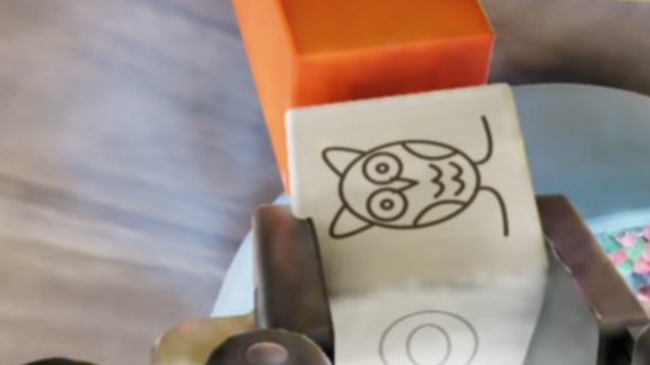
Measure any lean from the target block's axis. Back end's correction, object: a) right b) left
a
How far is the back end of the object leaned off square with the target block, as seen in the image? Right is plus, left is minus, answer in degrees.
-10°
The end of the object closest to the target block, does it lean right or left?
It leans right.
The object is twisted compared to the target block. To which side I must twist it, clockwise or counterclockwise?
Clockwise
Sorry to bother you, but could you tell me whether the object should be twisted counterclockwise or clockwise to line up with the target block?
Clockwise
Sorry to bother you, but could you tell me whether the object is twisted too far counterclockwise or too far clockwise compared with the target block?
Counterclockwise
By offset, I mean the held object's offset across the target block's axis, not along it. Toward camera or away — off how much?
0.8 mm away from the camera.
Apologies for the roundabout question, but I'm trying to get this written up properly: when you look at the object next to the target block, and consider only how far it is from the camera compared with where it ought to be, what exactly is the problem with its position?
It's too far from the camera
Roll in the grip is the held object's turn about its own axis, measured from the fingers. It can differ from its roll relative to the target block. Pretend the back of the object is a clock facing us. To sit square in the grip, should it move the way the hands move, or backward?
It should move the way the hands move, 10°.
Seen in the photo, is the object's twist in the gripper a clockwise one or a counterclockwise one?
It's a counterclockwise twist.
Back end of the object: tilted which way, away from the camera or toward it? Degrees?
Away from the camera, 3°
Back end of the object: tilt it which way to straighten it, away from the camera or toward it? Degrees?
Toward the camera, 3°
